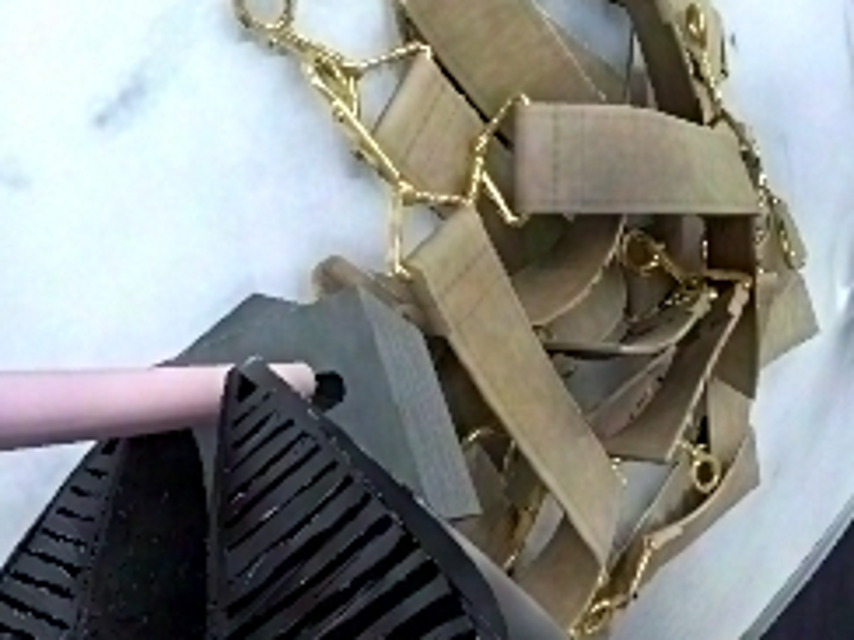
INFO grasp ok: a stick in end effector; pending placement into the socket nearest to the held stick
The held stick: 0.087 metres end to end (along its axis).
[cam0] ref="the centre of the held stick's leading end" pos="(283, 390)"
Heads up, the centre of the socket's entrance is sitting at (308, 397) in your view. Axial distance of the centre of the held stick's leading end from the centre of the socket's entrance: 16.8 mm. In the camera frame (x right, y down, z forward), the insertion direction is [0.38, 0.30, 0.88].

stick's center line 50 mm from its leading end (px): (67, 409)
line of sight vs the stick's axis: 24°
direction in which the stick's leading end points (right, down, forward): [0.43, 0.14, 0.89]
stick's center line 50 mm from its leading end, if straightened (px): (90, 328)
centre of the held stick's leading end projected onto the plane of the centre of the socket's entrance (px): (321, 401)
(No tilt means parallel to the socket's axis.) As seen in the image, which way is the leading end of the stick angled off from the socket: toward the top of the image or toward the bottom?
top
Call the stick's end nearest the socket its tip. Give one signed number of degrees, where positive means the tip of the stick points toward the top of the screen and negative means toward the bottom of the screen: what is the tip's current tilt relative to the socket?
9
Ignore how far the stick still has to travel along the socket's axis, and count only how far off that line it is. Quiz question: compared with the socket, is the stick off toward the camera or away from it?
Toward it
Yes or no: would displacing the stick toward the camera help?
No
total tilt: 9°
